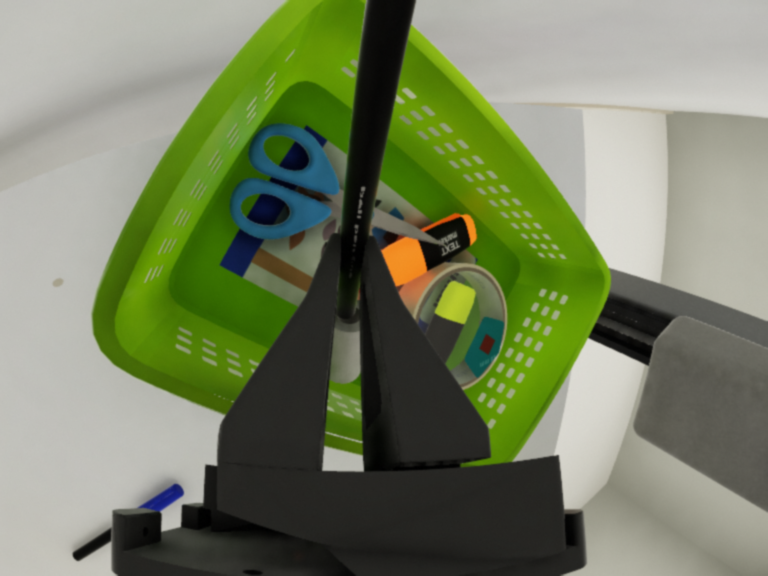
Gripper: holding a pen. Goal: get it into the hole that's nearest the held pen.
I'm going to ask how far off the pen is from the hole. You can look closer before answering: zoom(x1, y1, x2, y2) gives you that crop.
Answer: zoom(280, 240, 390, 350)
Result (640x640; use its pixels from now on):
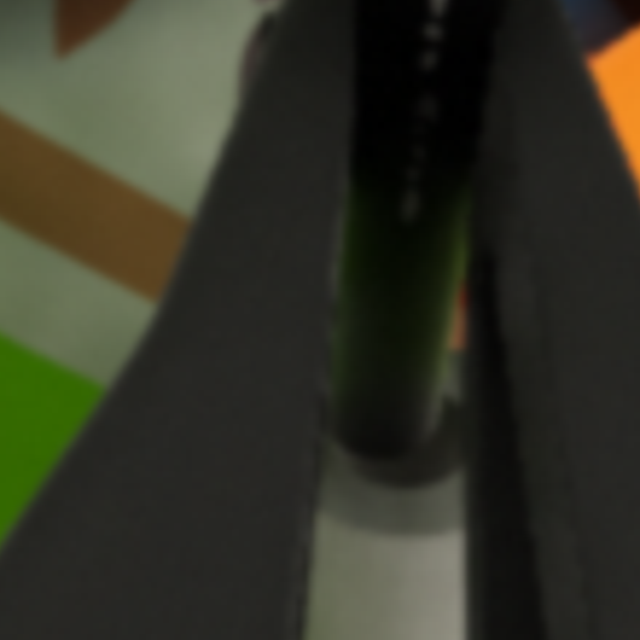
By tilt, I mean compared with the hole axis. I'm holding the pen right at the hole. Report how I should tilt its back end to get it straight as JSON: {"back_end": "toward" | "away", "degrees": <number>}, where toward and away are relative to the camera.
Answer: {"back_end": "away", "degrees": 15}
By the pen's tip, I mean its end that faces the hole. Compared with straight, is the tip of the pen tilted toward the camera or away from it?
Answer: The tip is tilted 15° away from the camera.
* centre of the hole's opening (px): (400, 432)
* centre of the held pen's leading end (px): (377, 409)
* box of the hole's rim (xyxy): [327, 378, 472, 488]
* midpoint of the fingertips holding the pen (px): (418, 25)
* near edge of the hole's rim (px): (393, 488)
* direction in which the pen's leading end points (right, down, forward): [-0.15, 0.51, 0.85]
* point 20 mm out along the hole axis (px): (427, 245)
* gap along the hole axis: 1 mm
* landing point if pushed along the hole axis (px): (375, 420)
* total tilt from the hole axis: 15°
